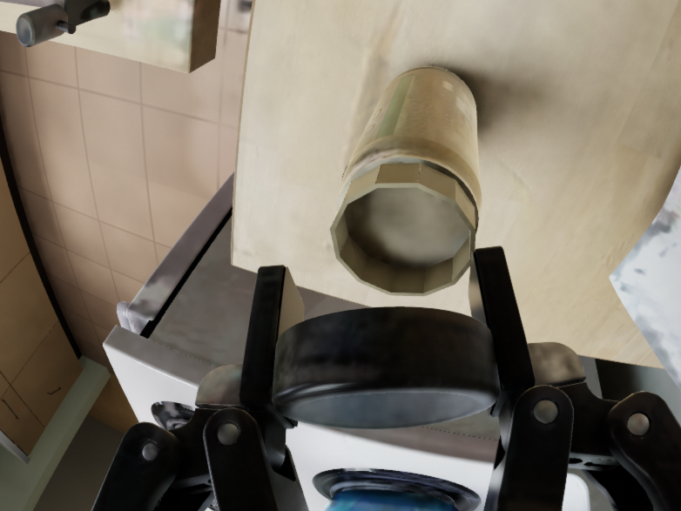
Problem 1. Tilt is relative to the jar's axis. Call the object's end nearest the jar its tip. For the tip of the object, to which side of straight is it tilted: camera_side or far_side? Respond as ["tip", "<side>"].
["tip", "camera_side"]

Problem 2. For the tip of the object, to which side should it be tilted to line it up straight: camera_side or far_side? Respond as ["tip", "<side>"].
["tip", "far_side"]

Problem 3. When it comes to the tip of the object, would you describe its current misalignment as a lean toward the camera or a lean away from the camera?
Toward

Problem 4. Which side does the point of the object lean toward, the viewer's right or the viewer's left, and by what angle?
The viewer's left, 12°
